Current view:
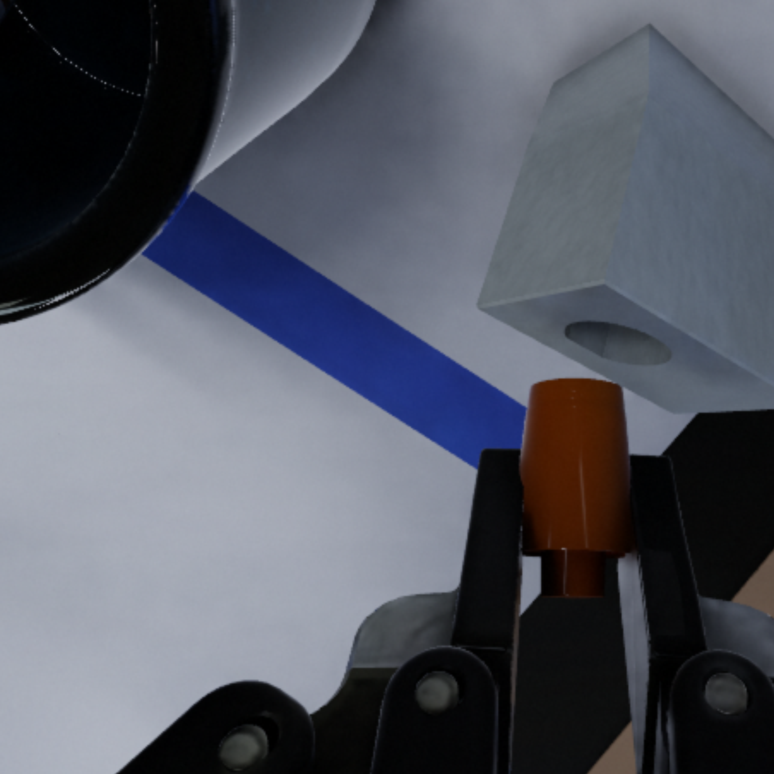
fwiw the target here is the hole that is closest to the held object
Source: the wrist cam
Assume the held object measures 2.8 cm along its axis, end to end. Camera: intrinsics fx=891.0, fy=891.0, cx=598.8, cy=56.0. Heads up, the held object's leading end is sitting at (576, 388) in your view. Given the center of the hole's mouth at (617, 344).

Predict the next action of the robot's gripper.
Swing the held object's rear end 13° left and 3° to the near side, pivoting on its leading end. Shift the held object 4.9 mm right and 4.4 mm to the far side. Then slide it straight in.
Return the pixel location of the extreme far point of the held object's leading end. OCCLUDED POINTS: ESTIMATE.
(574, 399)
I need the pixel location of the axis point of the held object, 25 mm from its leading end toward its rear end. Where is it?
(572, 570)
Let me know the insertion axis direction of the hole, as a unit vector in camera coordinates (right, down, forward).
[0.22, -0.78, 0.58]
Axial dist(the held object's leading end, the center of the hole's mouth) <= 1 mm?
no
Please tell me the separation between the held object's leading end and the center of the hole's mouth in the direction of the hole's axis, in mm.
10.0 mm
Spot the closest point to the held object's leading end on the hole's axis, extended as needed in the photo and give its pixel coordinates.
(604, 403)
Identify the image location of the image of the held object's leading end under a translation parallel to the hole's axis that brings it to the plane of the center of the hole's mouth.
(590, 328)
